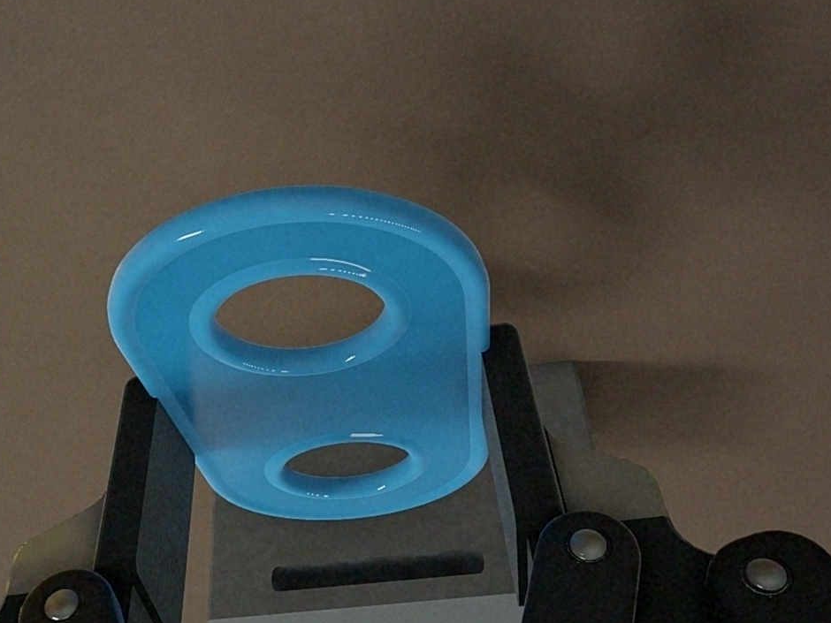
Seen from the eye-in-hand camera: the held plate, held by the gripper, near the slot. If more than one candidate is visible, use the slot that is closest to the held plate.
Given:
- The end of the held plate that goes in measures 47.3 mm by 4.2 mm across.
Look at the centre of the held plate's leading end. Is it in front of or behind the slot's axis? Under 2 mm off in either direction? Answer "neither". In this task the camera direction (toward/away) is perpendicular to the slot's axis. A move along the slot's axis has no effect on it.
neither
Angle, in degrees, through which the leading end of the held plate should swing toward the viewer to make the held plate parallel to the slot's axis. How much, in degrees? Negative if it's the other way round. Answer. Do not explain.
8
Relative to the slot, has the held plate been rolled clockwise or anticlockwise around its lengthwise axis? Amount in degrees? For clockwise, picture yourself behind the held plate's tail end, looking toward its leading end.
anticlockwise, 1 degree
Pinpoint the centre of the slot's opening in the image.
(376, 570)
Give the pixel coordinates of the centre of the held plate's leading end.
(363, 509)
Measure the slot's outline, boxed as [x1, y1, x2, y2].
[271, 547, 486, 592]
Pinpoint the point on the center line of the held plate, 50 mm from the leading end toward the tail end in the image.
(328, 403)
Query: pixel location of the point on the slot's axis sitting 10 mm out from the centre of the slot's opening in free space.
(371, 551)
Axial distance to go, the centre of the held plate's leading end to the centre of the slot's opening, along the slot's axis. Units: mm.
30.0 mm
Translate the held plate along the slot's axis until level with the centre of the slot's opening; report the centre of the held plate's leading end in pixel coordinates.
(378, 570)
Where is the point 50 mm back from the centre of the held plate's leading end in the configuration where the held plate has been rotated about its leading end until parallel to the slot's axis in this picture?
(327, 367)
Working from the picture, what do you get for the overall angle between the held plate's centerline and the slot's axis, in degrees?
8 degrees
